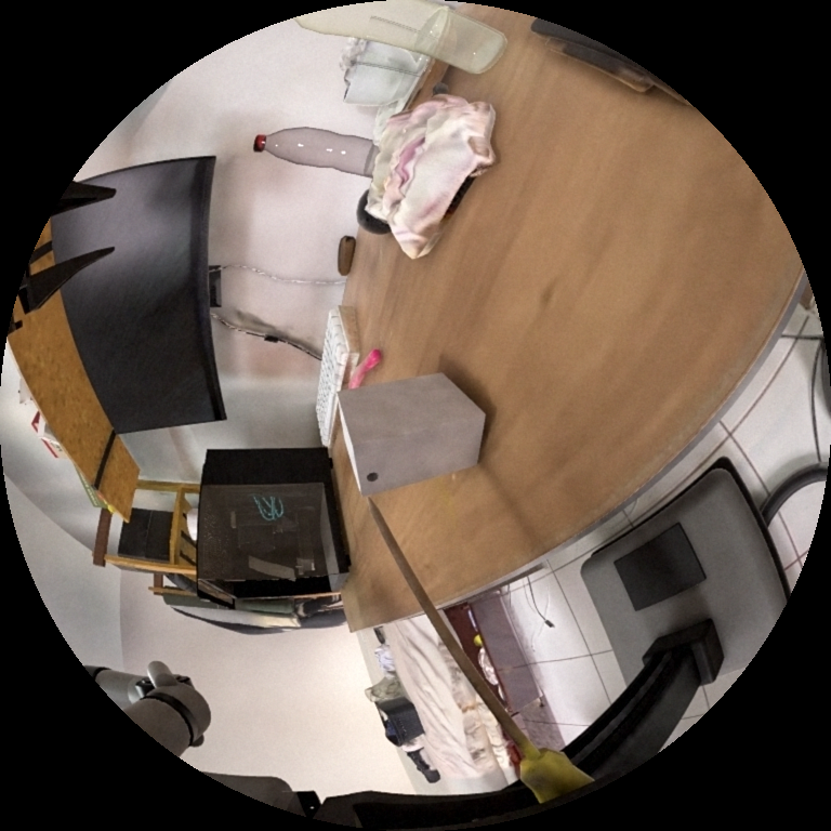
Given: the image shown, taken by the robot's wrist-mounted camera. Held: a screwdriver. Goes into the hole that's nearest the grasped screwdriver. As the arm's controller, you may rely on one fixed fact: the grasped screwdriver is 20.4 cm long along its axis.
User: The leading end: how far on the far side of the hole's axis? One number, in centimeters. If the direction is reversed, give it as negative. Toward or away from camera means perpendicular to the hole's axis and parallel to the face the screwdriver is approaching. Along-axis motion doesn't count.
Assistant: +0.96
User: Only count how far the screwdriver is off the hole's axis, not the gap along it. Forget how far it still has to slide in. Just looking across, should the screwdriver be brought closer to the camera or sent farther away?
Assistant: closer
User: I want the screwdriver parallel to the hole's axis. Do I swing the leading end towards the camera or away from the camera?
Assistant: Away
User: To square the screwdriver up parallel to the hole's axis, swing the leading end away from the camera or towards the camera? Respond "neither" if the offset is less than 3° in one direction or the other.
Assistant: Away
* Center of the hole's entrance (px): (372, 477)
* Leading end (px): (368, 497)
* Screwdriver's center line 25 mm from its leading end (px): (391, 543)
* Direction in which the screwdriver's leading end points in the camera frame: [-0.47, -0.55, 0.69]
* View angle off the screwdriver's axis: 55°
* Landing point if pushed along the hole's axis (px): (367, 494)
